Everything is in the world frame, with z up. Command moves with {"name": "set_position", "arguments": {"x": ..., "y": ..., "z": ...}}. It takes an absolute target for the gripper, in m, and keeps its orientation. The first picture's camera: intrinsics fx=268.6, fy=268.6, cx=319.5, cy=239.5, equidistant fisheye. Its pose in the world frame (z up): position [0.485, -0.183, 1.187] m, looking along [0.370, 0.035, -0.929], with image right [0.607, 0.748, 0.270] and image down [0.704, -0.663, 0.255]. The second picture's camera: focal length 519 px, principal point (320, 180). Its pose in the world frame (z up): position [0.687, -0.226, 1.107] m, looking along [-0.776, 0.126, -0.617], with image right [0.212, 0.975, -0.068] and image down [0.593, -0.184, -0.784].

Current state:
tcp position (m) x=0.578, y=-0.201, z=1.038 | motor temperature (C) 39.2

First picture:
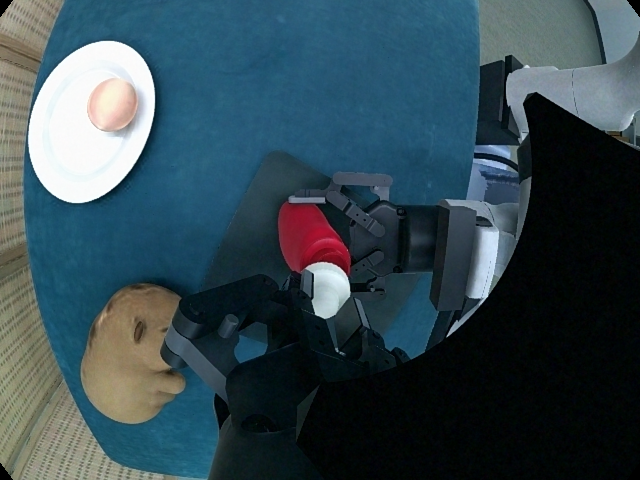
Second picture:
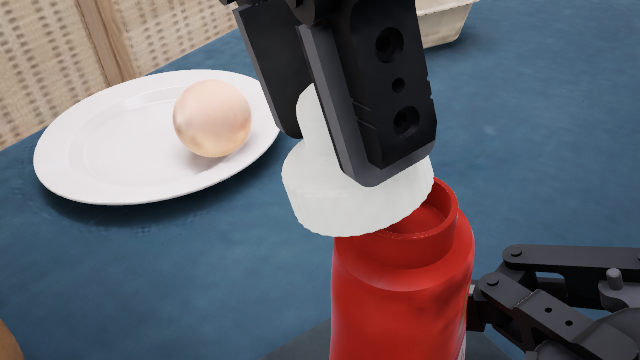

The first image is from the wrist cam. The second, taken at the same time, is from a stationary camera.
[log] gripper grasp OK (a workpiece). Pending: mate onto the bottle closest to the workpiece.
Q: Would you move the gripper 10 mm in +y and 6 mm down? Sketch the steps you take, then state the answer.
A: Now at x=0.578, y=-0.201, z=1.038
Move by x=0.000, y=0.010, z=-0.006
x: 0.578 + 0.000 = 0.578
y: -0.201 + 0.010 = -0.191
z: 1.038 - 0.006 = 1.032
=> {"name": "set_position", "arguments": {"x": 0.578, "y": -0.191, "z": 1.032}}
